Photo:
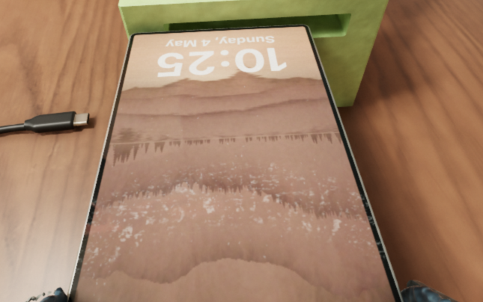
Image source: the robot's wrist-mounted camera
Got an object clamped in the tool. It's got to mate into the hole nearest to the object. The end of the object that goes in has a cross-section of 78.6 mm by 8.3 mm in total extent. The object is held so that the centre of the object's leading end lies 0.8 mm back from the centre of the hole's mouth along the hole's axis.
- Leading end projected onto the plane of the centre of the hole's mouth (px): (221, 34)
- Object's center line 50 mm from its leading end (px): (223, 115)
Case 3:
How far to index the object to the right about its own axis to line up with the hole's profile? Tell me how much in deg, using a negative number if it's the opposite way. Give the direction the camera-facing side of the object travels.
0
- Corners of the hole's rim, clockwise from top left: (162, 23), (351, 13), (345, 36), (167, 46)
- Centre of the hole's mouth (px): (256, 30)
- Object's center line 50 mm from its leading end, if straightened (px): (225, 119)
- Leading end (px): (221, 35)
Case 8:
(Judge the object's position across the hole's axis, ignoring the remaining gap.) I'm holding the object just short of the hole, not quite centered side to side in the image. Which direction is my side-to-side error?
Leftward.
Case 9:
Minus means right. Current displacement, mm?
16.1 mm
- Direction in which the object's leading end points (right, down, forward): [-0.03, -0.75, 0.66]
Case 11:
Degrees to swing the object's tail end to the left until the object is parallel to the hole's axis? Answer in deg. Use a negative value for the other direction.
-1
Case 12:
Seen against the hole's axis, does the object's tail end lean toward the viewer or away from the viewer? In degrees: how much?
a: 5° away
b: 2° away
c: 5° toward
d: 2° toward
d
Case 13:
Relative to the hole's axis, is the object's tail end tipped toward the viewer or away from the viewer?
Toward
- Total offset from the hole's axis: 16.1 mm
